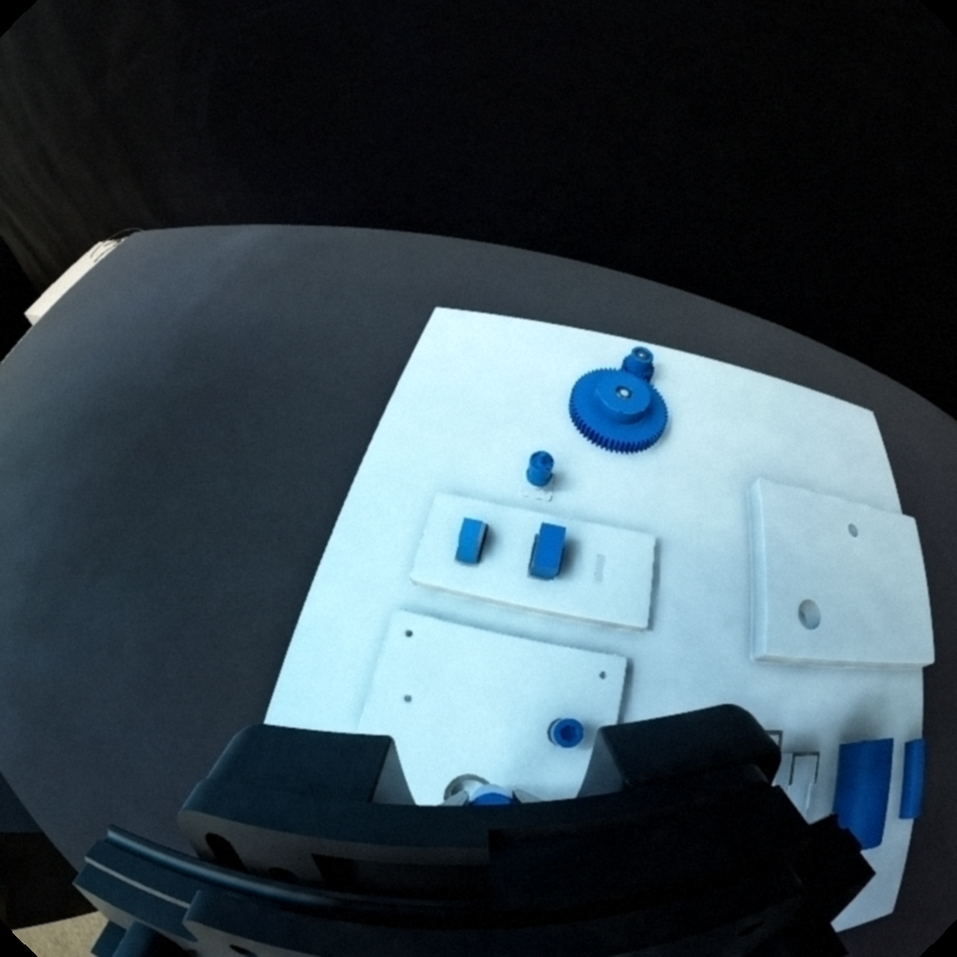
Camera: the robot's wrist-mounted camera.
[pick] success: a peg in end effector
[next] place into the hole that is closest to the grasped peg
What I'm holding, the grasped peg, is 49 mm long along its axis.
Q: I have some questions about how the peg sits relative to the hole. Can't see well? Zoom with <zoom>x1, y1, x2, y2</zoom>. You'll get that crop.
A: <zoom>400, 730, 540, 870</zoom>
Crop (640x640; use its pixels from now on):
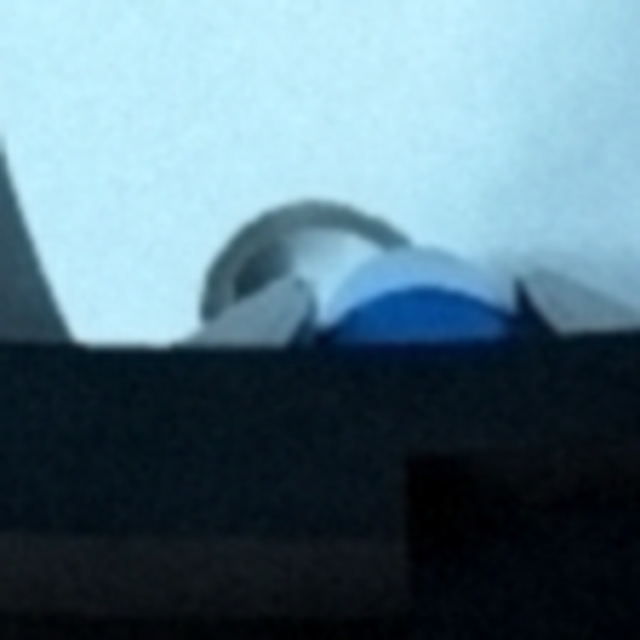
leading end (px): (416, 330)
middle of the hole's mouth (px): (320, 312)
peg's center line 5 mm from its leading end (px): (416, 336)
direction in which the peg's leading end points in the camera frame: [0.02, 0.58, 0.81]
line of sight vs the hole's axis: 9.8°
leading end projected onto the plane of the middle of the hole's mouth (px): (413, 302)

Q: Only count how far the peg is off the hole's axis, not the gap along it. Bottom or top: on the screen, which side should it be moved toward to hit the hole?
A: bottom

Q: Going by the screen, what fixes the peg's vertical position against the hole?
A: Bring it lower
